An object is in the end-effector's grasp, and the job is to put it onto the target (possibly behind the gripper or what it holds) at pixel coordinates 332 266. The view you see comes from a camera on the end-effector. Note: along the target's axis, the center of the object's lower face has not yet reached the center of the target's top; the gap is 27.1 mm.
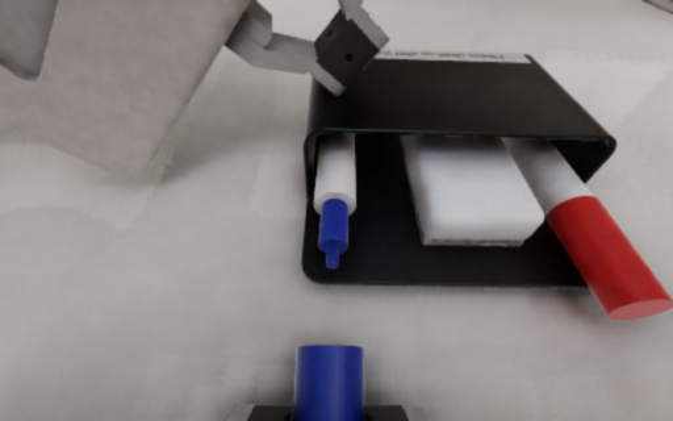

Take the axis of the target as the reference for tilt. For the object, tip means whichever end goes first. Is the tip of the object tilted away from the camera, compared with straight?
No
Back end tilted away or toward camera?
away
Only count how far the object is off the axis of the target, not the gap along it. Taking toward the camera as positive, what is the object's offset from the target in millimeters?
2 mm
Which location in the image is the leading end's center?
[330, 348]
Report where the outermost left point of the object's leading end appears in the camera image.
[296, 348]
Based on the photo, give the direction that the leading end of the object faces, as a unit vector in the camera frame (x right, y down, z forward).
[0.01, -0.86, 0.50]
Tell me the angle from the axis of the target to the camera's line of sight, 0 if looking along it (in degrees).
60.7
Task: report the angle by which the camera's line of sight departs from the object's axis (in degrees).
84.9
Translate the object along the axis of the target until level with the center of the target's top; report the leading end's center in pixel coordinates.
[332, 263]
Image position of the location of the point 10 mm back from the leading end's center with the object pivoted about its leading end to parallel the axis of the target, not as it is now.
[329, 389]
